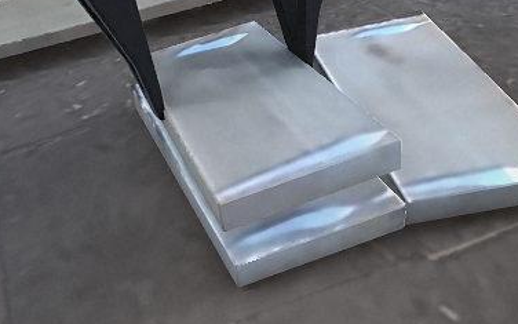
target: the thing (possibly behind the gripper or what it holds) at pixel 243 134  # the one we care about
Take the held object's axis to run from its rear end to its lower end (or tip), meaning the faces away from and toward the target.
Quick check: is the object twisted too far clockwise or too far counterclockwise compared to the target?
clockwise
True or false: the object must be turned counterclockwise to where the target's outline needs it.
True
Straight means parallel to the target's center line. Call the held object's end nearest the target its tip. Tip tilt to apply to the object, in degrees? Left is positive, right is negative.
+3°
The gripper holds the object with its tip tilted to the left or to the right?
The tip is tilted to the right.
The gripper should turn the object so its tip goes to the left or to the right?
So the tip goes to the left.
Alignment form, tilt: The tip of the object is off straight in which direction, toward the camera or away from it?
The tip is off straight by 6° toward the camera.
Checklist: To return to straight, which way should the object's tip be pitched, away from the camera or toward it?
The tip should be pitched 6° away from the camera.
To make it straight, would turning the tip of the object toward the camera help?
No
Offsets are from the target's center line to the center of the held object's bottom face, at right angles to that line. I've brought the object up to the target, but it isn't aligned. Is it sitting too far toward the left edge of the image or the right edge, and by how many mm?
The right edge, 1 mm
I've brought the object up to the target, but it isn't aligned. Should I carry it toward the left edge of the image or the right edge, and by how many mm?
The left edge, 1 mm
